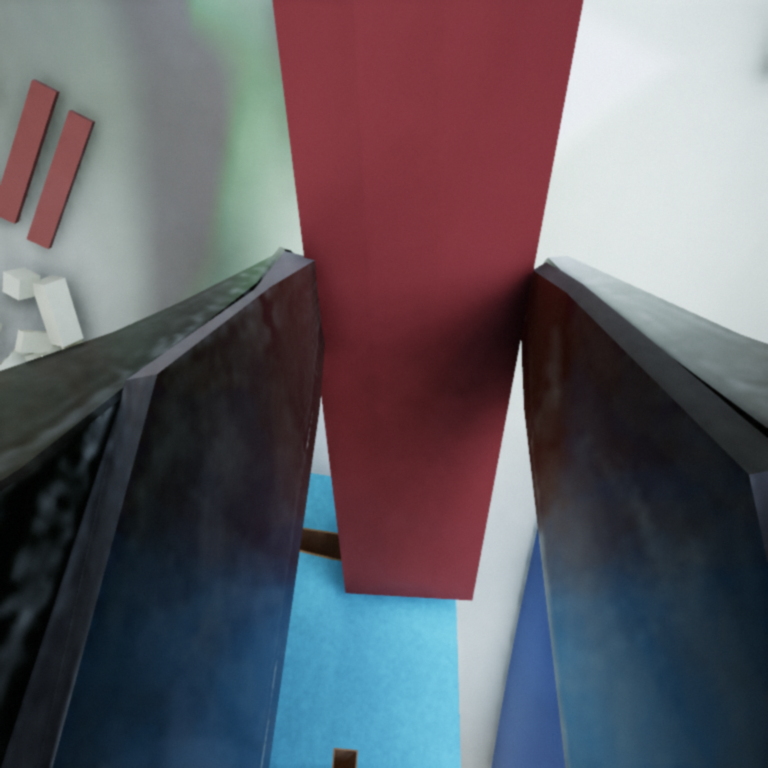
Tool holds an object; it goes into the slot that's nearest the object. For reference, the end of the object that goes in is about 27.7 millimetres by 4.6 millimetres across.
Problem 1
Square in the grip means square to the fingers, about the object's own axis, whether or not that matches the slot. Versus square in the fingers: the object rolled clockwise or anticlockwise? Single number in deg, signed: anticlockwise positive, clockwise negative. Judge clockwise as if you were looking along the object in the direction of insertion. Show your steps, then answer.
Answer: Across its leading end, its midline runs from (346,585) to (472,592)
Square in the fingers, that would run from (346,587) to (472,590)
So it's rolled about 2° clockwise
Answer: -2
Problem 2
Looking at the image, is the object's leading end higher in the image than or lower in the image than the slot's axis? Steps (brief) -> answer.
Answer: Leading end at (408,588), slot at (359,549)
Gap along the axis ≈ 5.7 mm
Pushed straight in, it lands at (401,598)
Its miss has a component of 44.4 px toward the bottom of the picture
Scale that way ≈ 4.23 px/mm
Offset = 44.4 / 4.23 = 10.5 mm
Answer: lower
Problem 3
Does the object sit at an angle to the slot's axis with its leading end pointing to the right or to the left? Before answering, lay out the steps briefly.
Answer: Leading end at (408,588)
50 mm back along its center line: (410,443)
If it were straight, that would be at (494,475)
The difference has a component of 78.3 px to the left
At about 5.93 px/mm, that's 78.3 / 5.93 = 13.2 mm
Its rear end leans asin(13.2 / 50) = 15° that way, so its leading end points to the right
Answer: right
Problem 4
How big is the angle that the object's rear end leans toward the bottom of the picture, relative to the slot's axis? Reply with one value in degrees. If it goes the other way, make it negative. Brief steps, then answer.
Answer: Leading end at (408,588)
50 mm back along its center line: (410,443)
If it were straight, that would be at (494,475)
The difference has a component of 27.7 px toward the top of the picture
At about 5.31 px/mm, that's 27.7 / 5.31 = 5.2 mm
Its rear end leans asin(5.2 / 50) = 6° that way, so its leading end points toward the bottom of the picture
Answer: -6
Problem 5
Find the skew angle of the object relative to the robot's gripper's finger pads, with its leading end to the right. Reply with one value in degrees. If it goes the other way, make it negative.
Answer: 0
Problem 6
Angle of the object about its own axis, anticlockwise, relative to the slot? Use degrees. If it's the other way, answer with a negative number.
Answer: -2
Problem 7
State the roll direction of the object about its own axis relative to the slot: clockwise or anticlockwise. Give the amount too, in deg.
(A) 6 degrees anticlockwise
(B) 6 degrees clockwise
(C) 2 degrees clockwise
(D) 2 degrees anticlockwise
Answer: C
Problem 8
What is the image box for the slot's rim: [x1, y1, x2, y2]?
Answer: [296, 529, 419, 566]
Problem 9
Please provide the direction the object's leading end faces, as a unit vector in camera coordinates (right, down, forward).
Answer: [0.02, 0.70, 0.72]
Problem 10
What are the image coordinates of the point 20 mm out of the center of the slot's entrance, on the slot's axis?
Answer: (380,510)
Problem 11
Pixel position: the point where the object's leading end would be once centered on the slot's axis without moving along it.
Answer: (365,539)
